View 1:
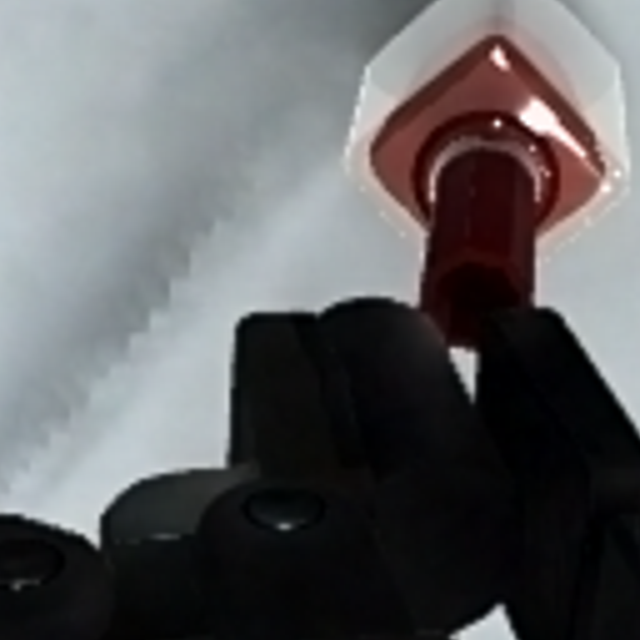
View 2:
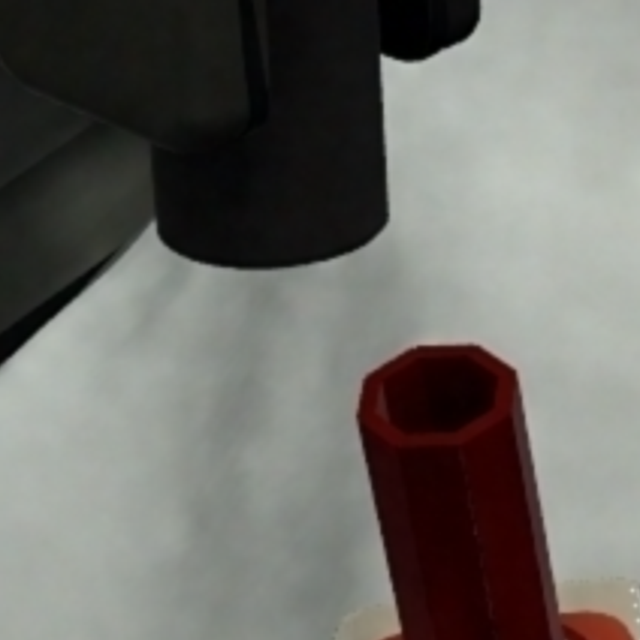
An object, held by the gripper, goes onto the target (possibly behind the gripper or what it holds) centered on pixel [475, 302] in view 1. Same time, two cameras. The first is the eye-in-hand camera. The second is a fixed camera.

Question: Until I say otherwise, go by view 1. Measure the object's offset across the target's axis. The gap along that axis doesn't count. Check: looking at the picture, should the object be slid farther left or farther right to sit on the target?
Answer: Farther right
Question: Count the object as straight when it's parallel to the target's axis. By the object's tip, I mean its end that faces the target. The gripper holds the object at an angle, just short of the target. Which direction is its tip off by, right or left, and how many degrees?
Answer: Left, 14 degrees
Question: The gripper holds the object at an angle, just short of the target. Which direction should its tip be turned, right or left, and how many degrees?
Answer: Right, 14 degrees
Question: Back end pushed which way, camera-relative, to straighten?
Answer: Away from the camera.
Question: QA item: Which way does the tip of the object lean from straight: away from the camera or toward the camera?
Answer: The tip leans 6° away from the camera.
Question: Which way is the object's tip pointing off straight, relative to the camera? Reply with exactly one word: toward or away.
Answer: away
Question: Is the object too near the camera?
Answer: Yes
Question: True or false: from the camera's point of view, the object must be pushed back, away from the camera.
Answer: True
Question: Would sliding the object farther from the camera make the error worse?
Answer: No
